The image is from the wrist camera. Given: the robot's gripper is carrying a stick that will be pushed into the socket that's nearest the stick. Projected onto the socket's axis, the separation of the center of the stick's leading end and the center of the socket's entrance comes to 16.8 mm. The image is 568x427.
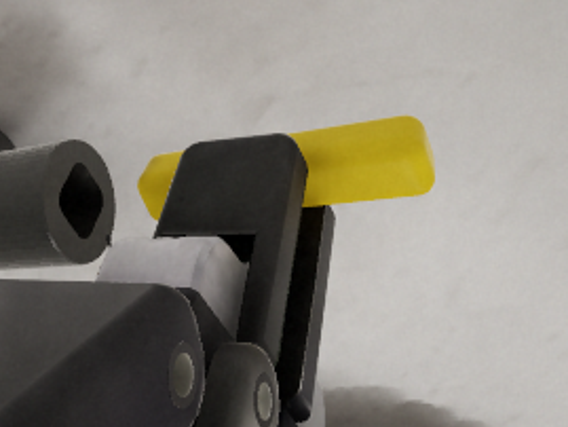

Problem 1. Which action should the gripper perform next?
Turn the stick 8° counterclockwise, as seen from its tail end. Then push it straight in.
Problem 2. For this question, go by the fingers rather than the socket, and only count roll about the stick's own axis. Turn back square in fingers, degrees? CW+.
-13°
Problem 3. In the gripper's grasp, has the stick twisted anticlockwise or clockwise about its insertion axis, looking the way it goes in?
Clockwise
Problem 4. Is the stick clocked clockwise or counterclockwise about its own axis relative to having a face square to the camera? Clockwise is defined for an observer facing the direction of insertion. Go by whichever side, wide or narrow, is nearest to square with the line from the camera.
counterclockwise
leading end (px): (148, 189)
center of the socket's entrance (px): (82, 200)
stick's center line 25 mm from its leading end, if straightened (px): (266, 174)
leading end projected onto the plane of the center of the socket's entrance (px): (81, 197)
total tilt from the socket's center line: 0°
